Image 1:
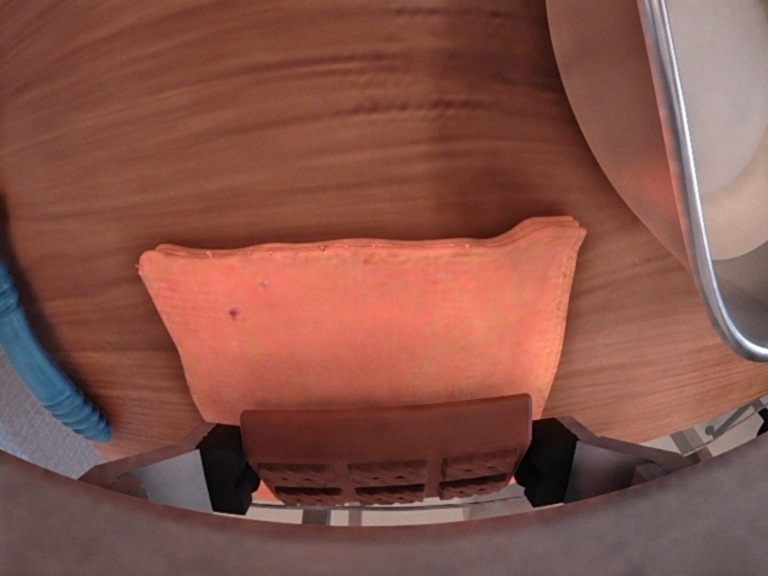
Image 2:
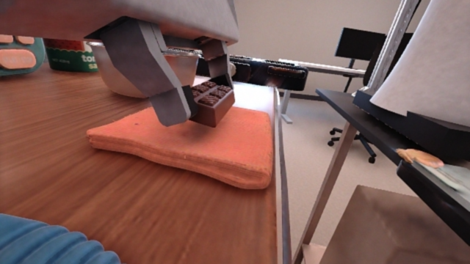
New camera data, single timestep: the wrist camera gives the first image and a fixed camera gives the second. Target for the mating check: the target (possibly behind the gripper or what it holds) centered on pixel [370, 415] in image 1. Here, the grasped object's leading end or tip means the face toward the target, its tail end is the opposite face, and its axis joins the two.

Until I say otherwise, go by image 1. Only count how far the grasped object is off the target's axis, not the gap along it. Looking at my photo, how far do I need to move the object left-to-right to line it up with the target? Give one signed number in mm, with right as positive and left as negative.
-4.6 mm

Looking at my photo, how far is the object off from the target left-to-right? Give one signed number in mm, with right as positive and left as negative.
+4.6 mm

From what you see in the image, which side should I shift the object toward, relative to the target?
The left

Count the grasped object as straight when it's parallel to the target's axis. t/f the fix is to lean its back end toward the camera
true
